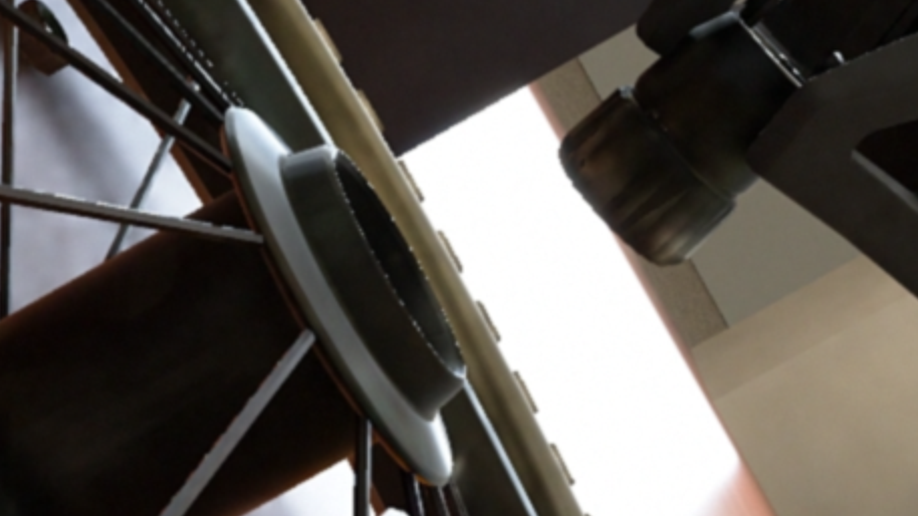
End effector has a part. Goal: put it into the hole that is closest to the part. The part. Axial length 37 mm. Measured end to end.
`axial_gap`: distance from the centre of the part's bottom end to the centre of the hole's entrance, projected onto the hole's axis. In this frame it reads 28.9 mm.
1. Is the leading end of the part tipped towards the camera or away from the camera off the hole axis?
away

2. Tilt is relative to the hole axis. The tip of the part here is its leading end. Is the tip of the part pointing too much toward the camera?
No

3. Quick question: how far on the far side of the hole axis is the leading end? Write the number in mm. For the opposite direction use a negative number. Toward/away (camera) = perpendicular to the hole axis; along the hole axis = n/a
1.0

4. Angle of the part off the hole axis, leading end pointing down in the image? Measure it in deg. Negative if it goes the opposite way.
14

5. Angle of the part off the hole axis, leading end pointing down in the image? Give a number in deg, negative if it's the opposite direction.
14

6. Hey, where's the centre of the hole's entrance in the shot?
[399, 263]

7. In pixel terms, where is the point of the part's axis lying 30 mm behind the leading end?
[771, 61]

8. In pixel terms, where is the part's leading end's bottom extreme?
[667, 272]

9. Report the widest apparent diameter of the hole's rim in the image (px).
248 px

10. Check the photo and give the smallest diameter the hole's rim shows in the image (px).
33 px

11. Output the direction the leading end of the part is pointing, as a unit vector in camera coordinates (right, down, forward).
[-0.72, 0.66, 0.21]

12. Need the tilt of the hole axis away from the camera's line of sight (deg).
82°

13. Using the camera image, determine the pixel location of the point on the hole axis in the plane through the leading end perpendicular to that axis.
[582, 161]

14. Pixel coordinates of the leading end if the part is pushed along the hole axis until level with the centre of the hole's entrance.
[428, 312]
